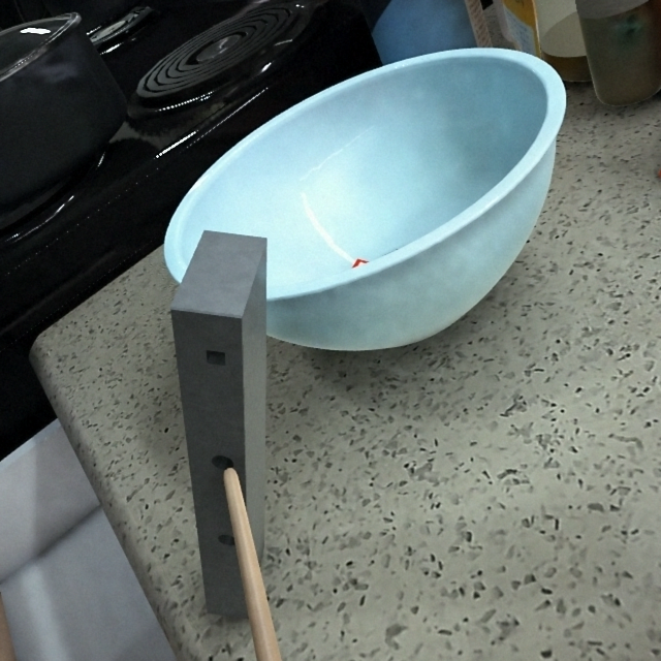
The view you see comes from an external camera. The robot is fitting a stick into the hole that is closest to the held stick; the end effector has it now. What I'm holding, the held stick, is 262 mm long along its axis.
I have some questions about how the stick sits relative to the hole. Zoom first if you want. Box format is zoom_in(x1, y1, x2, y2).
zoom_in(140, 410, 310, 580)
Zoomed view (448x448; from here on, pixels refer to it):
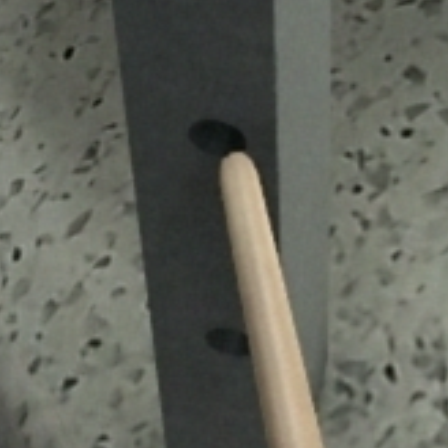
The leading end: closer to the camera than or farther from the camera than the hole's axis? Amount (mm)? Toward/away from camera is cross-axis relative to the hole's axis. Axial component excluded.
5 mm closer
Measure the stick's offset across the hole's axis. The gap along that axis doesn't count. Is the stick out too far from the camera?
No
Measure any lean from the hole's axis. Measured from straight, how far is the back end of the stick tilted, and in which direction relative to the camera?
2.0°, away from the camera
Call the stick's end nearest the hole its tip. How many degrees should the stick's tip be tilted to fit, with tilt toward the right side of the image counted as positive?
23.6°
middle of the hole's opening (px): (217, 138)
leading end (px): (234, 156)
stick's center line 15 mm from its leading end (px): (263, 295)
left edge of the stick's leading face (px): (217, 158)
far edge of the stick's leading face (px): (231, 165)
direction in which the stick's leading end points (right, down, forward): [-0.27, -0.74, 0.61]
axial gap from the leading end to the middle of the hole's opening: 5 mm
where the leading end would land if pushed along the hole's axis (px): (244, 117)
